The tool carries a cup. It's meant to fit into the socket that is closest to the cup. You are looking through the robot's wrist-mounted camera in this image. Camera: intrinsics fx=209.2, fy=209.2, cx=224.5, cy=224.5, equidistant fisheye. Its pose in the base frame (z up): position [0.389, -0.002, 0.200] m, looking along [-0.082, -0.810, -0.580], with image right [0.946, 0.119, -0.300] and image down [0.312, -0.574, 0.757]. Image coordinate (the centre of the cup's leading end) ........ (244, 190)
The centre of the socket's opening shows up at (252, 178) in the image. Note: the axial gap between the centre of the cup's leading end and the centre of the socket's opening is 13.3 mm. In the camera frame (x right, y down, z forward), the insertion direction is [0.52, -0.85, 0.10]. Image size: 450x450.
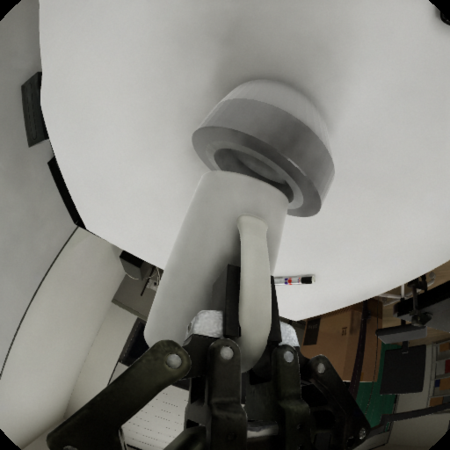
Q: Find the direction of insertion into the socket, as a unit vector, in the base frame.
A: [0.22, 0.47, -0.85]
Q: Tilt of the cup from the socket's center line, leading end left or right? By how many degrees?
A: 13.9° left
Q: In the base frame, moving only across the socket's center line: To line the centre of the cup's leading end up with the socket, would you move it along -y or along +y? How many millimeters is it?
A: Hard to tell from this view: somewhere between 11.0 mm -y and 1.0 mm -y. A closer look or another angle would help.
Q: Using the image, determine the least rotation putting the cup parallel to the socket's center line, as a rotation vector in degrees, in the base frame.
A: [-1, -12, -7]
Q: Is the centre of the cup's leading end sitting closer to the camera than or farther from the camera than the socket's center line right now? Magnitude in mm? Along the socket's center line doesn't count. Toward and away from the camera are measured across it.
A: Can't tell exactly from this view: somewhere between 7.0 mm closer and 4.0 mm farther. I'd look again from closer, or from another side.
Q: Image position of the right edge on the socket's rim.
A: (290, 202)
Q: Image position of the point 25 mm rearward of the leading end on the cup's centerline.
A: (235, 221)
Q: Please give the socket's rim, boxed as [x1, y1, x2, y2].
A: [213, 148, 293, 203]
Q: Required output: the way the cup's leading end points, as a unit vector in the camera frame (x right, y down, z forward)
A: [0.30, -0.95, 0.10]
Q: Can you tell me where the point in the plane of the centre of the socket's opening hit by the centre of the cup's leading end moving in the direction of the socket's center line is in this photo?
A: (253, 177)
